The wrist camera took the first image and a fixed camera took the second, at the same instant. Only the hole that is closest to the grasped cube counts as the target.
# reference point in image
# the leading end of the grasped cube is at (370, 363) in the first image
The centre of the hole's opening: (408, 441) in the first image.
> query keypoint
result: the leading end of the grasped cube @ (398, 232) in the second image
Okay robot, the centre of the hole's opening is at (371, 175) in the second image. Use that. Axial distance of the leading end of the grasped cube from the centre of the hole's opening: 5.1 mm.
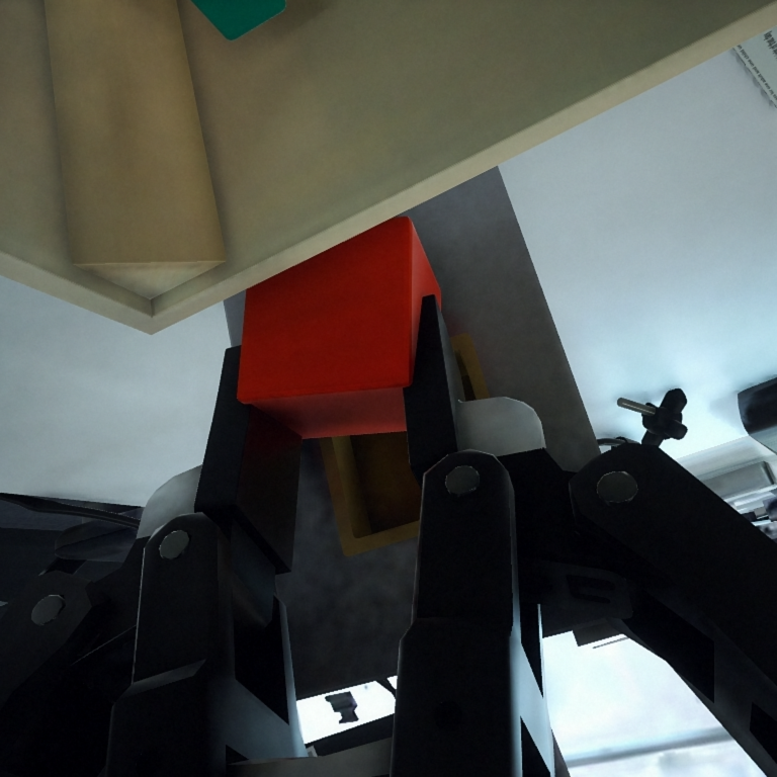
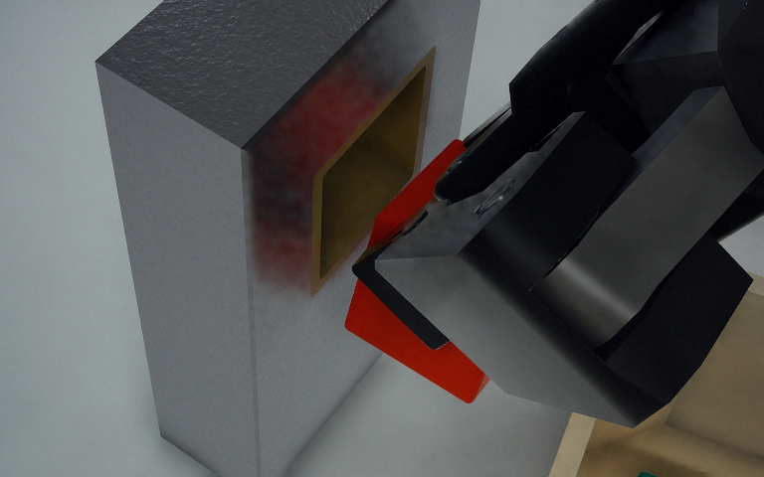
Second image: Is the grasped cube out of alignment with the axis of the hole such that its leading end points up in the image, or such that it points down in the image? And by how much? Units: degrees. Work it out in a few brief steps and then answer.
Leading end at (398, 232)
10 mm back along its center line: (443, 259)
If it were straight, that would be at (442, 258)
The difference has a component of 0.0 px down in the image
At about 5.39 px/mm, that's 0.0 / 5.39 = 0.0 mm
Its back end leans asin(0.0 / 10) = 0° that way
Final answer: 0°
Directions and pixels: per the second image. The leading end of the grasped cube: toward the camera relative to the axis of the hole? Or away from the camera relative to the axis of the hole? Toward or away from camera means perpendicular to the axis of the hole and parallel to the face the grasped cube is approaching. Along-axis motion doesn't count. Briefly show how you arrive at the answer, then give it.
The second image: leading end at (398, 232), hole at (371, 175)
The first image: leading end at (370, 363), hole at (408, 441)
Let g be the gap along the axis, d the offset away from the second image's camera, and s the offset downward in the second image
s ≈ 6.5 mm
In the second image it looks 9.7 mm out along the axis: 0.95 g + 0.32 d = 9.7
In the first image it looks 16.8 mm out along the axis: 0.3 g + 0.94 d + 0.13 s = 16.8
Solving: g = 5.0 mm, d = 15.4 mm
Final answer: Away
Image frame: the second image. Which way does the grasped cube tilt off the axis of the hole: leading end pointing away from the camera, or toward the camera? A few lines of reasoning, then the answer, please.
If it were straight, the grasped cube would be seen about 74° from end-on
It's seen about 76° from end-on
Its back end leans 76 - 74 = 2° away from the camera, so its leading end points toward the camera
Final answer: Toward
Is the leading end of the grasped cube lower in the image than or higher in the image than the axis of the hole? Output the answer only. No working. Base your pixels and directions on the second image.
Lower
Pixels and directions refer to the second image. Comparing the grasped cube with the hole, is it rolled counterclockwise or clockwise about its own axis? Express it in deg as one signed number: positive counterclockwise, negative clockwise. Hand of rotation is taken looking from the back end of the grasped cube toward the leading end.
-14
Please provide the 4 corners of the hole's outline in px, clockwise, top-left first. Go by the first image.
(321, 391), (460, 347), (505, 496), (354, 539)
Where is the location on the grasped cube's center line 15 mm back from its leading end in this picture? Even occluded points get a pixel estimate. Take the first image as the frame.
(348, 334)
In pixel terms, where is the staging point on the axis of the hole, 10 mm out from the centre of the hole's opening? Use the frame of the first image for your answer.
(398, 428)
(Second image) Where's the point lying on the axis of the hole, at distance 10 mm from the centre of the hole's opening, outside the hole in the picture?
(418, 202)
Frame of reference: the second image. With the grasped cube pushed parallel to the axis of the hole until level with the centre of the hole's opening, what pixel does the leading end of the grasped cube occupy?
(375, 219)
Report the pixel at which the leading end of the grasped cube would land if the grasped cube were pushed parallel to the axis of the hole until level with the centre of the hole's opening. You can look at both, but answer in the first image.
(376, 371)
